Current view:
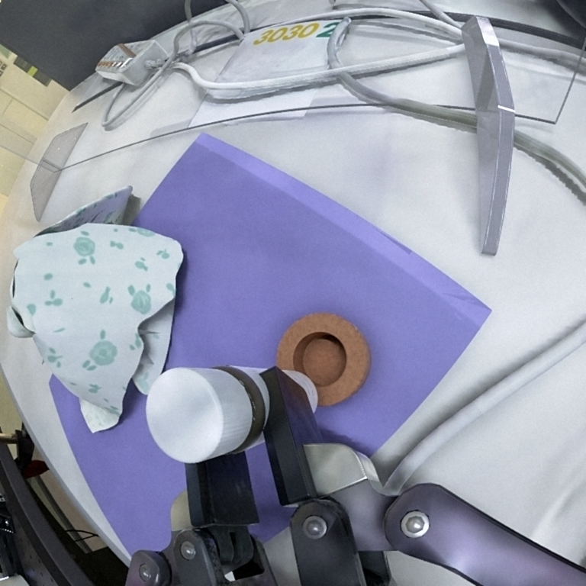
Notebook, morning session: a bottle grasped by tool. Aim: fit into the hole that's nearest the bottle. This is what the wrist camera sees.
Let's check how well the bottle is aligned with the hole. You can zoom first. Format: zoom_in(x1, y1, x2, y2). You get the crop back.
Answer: zoom_in(80, 250, 390, 560)
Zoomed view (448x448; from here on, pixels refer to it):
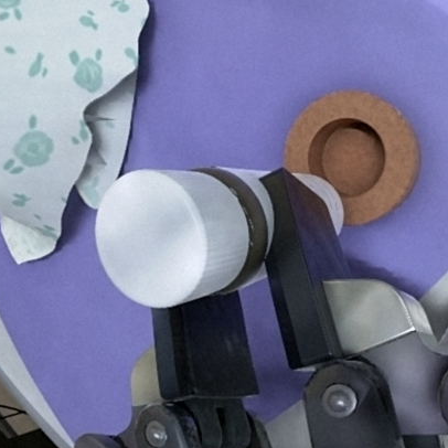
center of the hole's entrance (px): [345, 157]
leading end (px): [307, 213]
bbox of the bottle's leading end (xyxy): [271, 175, 345, 250]
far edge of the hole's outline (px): [307, 161]
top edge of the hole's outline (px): [341, 117]
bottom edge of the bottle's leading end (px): [310, 251]
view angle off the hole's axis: 17 deg
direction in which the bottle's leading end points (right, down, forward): [0.31, 0.26, 0.92]
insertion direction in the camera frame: [0.38, 0.23, 0.90]
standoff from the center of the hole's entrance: 7.1 mm
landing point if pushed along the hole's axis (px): [315, 211]
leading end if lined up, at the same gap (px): [338, 157]
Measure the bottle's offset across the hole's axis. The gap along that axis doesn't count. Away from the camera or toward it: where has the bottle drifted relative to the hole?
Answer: Away from it
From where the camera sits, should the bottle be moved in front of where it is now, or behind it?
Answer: in front
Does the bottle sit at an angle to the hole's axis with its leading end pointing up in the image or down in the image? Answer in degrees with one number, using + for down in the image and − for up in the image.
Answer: +1
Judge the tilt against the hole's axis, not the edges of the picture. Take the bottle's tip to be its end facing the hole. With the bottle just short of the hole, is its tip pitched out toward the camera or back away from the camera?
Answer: Back away from the camera
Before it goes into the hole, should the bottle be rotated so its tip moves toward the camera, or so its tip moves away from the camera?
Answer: It should be rotated so its tip moves toward the camera.
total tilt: 4 deg
